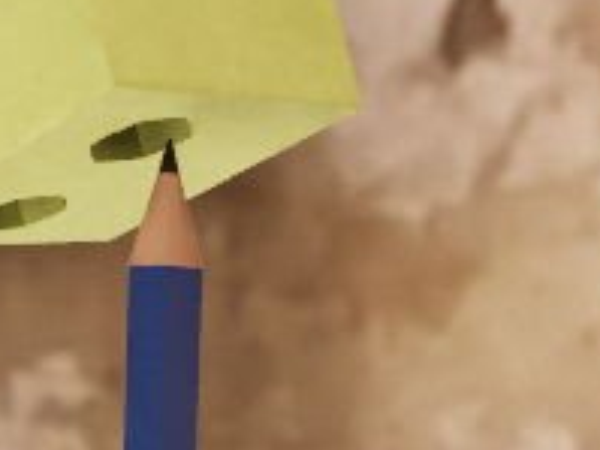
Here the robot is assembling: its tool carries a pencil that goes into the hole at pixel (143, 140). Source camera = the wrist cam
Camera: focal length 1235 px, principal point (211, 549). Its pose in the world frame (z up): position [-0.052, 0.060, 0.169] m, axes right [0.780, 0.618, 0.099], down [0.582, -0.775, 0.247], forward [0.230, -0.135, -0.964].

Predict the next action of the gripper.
Tilt the pencil's rear end 18° right and 6° towards the camera, pivoting on its leading end. Shift the pencil 0.24 cm left and 0.70 cm away from the camera. Then push it straight in.

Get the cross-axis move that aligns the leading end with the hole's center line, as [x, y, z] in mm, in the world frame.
[0.2, -2.5, -6.9]

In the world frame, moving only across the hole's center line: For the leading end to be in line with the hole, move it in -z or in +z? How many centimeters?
0.69 cm -z

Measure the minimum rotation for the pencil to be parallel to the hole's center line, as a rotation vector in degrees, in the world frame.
[-7, -3, 17]
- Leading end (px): (170, 139)
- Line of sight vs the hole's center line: 74°
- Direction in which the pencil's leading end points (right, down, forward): [0.04, -0.99, -0.14]
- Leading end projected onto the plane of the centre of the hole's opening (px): (162, 110)
